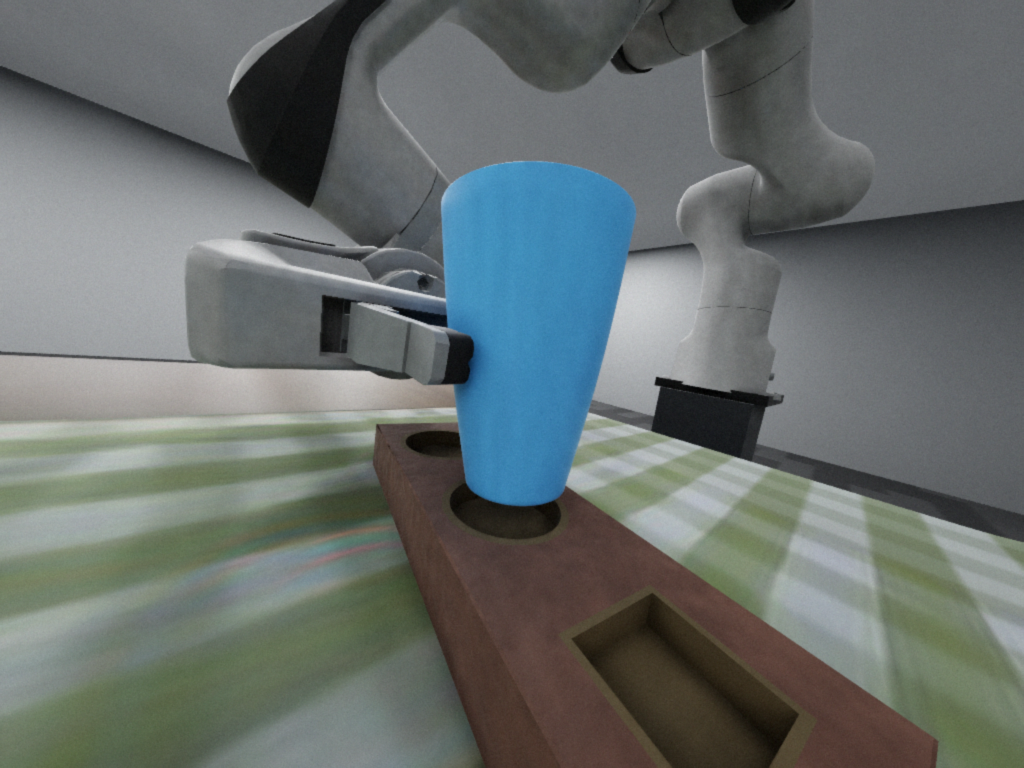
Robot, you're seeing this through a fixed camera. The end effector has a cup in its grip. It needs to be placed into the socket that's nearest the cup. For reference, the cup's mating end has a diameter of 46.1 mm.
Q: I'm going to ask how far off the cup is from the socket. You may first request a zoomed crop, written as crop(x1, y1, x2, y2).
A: crop(160, 90, 720, 650)
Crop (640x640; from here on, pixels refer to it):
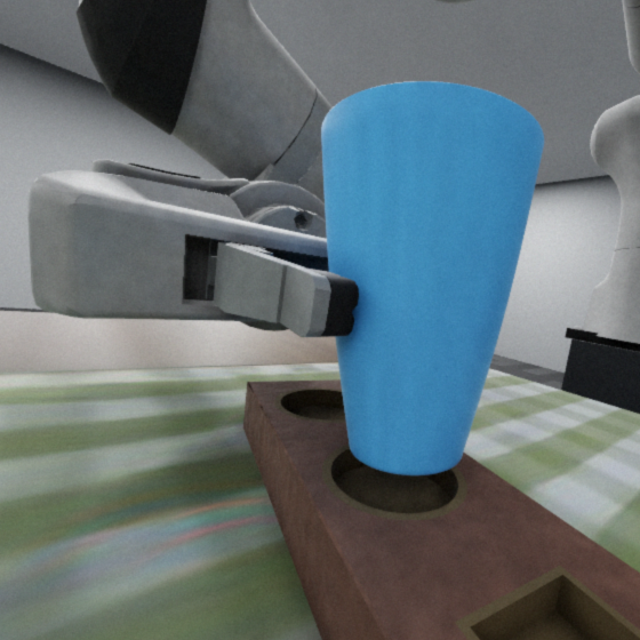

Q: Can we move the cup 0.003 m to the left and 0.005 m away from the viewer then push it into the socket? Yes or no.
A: No. That move goes the wrong way. Tilt the cup's upper end 4° to the right and 2° toward the viewer, pivoting on its bottom. Move the cup 0.003 m to the left and 0.005 m toward the viewer. Then slide it straight in.

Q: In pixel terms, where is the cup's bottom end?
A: (405, 450)

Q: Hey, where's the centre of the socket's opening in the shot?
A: (395, 472)

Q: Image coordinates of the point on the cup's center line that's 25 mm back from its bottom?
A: (410, 386)

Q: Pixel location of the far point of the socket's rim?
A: (399, 444)

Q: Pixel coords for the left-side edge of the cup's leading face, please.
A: (350, 444)

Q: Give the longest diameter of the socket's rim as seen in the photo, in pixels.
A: 128

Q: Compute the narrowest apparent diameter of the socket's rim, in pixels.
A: 67

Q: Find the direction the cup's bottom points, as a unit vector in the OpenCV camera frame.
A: [-0.08, 0.99, 0.08]

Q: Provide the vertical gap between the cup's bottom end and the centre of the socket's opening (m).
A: 0.007

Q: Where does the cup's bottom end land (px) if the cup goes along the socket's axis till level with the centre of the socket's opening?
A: (402, 466)

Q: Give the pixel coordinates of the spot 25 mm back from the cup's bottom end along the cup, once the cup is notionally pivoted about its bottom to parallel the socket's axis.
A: (415, 387)
